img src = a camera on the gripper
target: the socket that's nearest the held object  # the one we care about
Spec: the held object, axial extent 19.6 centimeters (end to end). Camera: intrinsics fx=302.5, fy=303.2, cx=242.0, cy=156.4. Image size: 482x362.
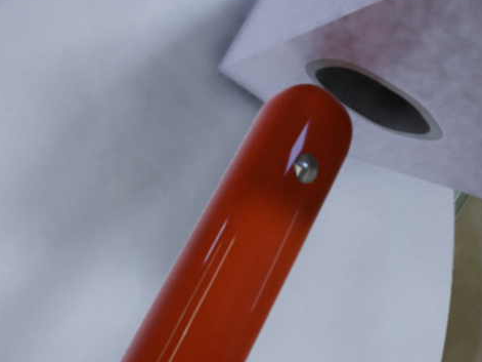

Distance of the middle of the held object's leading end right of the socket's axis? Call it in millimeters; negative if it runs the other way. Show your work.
Leading end at [322, 96], socket at [369, 102]
Gap along the axis ≈ 3.3 mm
Pushed straight in, it lands at [331, 81]
Its miss has a component of 43.7 px left
Scale that way ≈ 5.32 px/mm
Offset = 43.7 / 5.32 = 8.2 mm
So: -8.2
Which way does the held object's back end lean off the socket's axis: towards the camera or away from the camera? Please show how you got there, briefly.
If it were straight, the held object would be seen about 74° from end-on
It's seen about 58° from end-on
Its back end leans 74 - 58 = 16° towards the camera, so its leading end points away from the camera
So: towards
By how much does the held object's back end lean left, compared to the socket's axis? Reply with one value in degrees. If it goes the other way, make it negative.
-3
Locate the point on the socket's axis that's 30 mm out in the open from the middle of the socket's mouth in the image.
[289, 237]
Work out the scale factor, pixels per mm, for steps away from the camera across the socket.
1.8
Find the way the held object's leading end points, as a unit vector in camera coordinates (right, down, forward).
[0.49, -0.83, 0.27]
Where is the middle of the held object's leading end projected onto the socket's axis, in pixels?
[360, 117]
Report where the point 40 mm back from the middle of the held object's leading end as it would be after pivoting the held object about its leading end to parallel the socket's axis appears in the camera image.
[218, 272]
